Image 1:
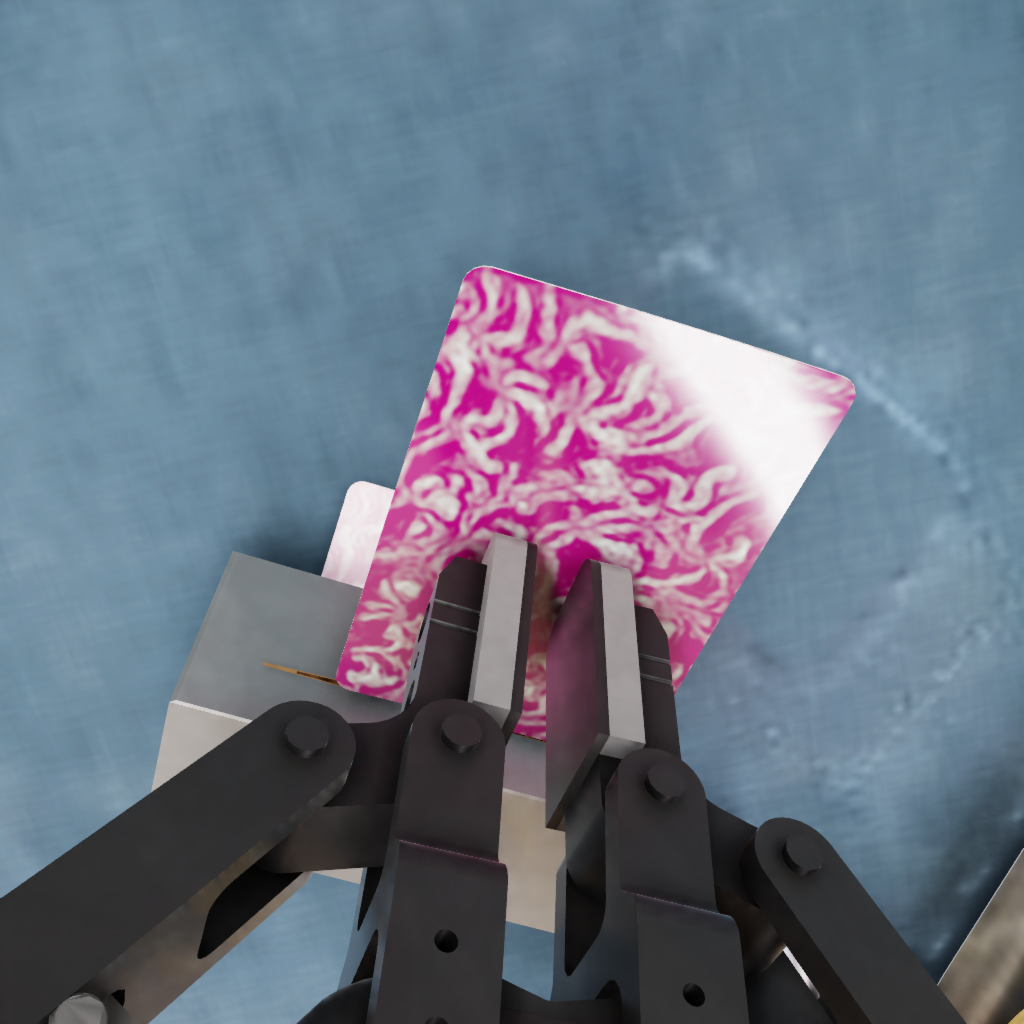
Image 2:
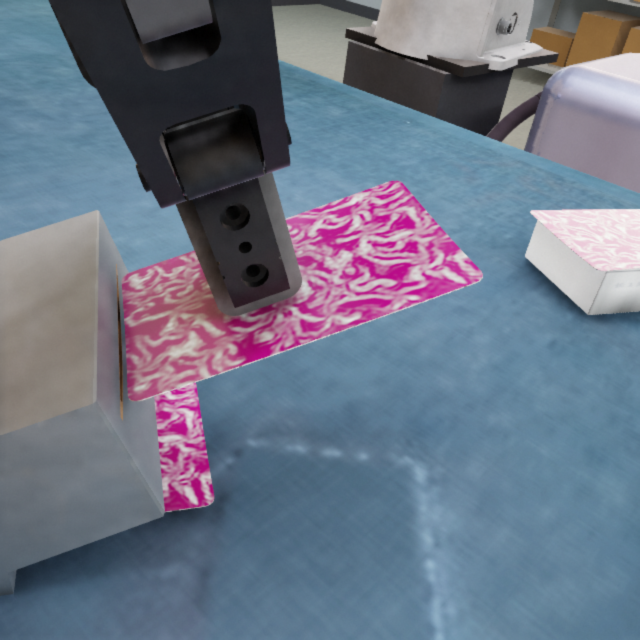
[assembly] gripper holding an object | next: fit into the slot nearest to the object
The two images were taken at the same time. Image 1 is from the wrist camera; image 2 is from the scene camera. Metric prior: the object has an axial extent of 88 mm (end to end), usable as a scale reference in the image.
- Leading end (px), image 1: (484, 725)
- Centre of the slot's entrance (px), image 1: (449, 711)
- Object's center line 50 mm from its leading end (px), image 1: (577, 525)
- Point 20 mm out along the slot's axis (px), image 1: (481, 639)
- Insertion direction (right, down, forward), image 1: [-0.31, 0.74, 0.60]
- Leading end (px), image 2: (124, 332)
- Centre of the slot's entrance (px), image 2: (119, 331)
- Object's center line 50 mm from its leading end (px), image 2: (306, 269)
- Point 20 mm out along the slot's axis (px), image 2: (190, 307)
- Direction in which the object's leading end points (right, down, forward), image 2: [-0.94, 0.34, -0.08]
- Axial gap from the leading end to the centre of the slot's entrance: 2.6 mm
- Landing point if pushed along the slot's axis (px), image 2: (115, 335)
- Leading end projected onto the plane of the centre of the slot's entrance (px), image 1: (480, 733)
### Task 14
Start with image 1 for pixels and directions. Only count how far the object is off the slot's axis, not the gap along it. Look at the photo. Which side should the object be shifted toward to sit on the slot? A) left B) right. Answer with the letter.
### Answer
A
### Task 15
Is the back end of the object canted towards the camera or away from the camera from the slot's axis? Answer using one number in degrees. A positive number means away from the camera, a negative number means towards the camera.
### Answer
-1
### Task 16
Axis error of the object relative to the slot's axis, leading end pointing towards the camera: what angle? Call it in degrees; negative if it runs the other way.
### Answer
-1
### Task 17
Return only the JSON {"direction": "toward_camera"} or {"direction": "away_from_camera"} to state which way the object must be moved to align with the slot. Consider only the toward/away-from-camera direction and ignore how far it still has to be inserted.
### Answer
{"direction": "away_from_camera"}
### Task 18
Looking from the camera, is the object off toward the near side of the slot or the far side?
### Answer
Near side
